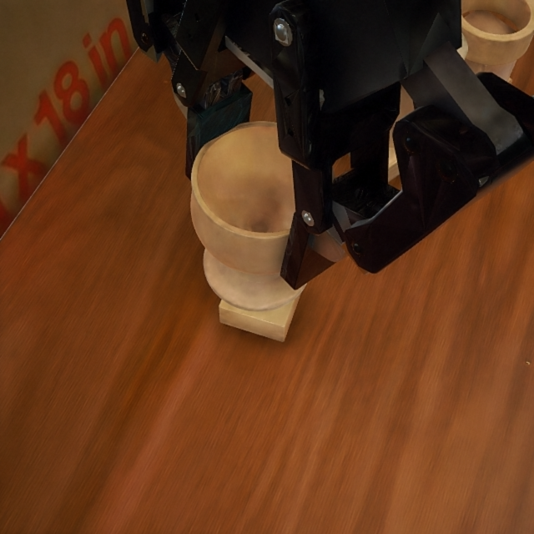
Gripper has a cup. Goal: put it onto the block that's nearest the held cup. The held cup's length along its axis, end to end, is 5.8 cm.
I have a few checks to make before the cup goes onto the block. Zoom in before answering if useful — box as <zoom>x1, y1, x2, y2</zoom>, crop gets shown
<zoom>100, 140, 360, 400</zoom>
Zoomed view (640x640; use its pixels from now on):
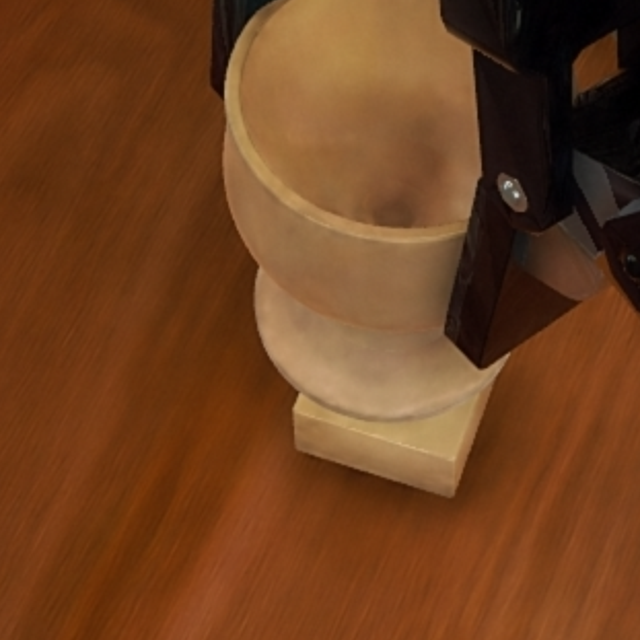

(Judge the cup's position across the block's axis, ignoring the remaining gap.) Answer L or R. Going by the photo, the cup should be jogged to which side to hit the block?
R

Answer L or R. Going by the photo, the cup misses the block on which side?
L

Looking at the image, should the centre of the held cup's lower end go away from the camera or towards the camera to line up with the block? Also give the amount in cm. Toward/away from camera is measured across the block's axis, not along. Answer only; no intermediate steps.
away, 0.39 cm

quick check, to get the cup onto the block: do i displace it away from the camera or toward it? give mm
away from the camera, 3.9 mm

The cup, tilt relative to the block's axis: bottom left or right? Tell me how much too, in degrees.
left, 1°

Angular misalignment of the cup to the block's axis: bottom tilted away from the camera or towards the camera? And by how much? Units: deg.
away, 1°
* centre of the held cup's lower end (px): [387, 307]
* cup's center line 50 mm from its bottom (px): [401, 123]
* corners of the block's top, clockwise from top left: [348, 269], [508, 317], [457, 462], [289, 410]
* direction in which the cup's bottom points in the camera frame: [-0.05, 0.49, 0.87]
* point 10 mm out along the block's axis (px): [402, 333]
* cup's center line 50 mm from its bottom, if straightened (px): [394, 116]
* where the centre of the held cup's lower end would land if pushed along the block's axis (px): [385, 382]
